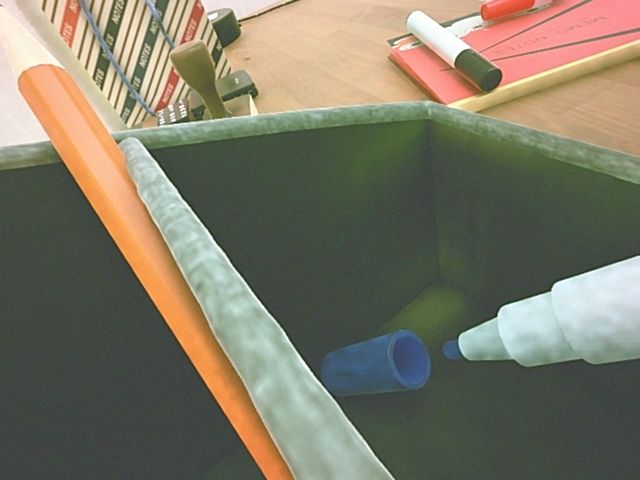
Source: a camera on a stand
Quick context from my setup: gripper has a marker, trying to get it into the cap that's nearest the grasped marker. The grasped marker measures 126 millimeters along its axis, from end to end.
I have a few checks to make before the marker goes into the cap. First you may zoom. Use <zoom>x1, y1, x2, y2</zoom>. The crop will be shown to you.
<zoom>360, 260, 580, 480</zoom>
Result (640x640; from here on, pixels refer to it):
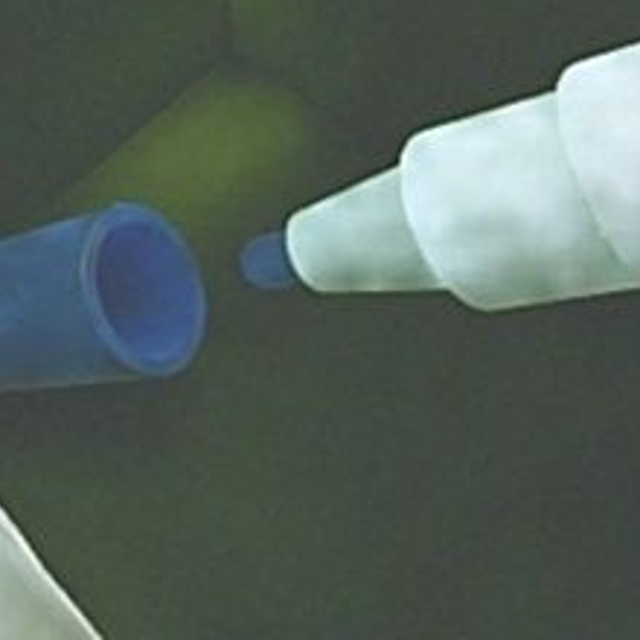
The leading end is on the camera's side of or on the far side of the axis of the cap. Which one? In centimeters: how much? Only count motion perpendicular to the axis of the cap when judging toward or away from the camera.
0.04 cm to the camera's side
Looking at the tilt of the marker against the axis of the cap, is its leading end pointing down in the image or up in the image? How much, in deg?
1° down
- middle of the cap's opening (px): [146, 287]
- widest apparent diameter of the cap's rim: 144 px
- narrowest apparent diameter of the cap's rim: 94 px
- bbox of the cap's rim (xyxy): [95, 219, 194, 359]
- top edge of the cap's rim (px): [128, 218]
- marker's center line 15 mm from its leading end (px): [420, 227]
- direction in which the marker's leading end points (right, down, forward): [-0.52, 0.41, 0.75]
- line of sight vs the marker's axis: 51°
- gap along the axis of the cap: 1.25 cm
